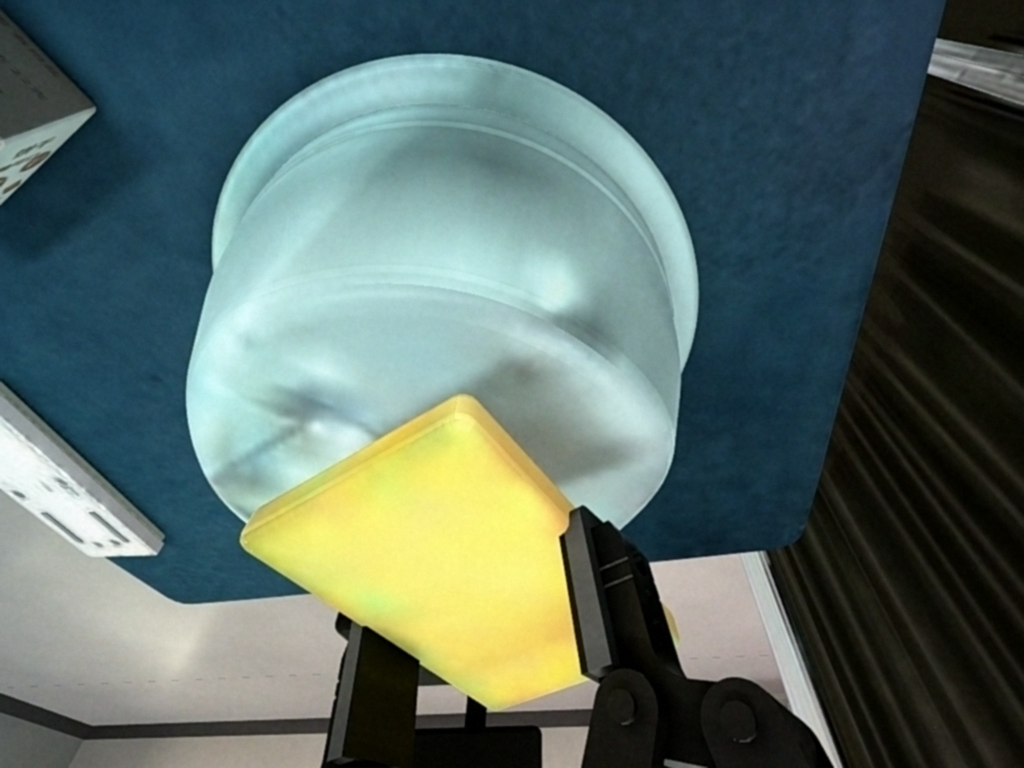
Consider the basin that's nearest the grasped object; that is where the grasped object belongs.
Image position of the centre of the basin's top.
(429, 491)

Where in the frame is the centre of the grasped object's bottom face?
(481, 564)

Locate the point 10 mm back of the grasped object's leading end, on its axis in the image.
(478, 595)

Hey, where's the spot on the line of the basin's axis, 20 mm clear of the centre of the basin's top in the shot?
(420, 537)

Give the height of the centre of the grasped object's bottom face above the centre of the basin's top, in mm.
43.8 mm

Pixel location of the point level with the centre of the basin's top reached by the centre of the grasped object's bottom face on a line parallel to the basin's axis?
(491, 447)

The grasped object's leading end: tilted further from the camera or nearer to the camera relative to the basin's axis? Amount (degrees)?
further, 9 degrees

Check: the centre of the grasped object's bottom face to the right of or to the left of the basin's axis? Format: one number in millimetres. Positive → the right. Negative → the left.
20.3

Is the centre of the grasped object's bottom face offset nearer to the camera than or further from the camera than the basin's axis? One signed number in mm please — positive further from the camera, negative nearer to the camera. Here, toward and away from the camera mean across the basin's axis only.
-30.5

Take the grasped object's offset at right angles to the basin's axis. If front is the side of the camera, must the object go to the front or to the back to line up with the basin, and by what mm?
To the back, 30.5 mm.
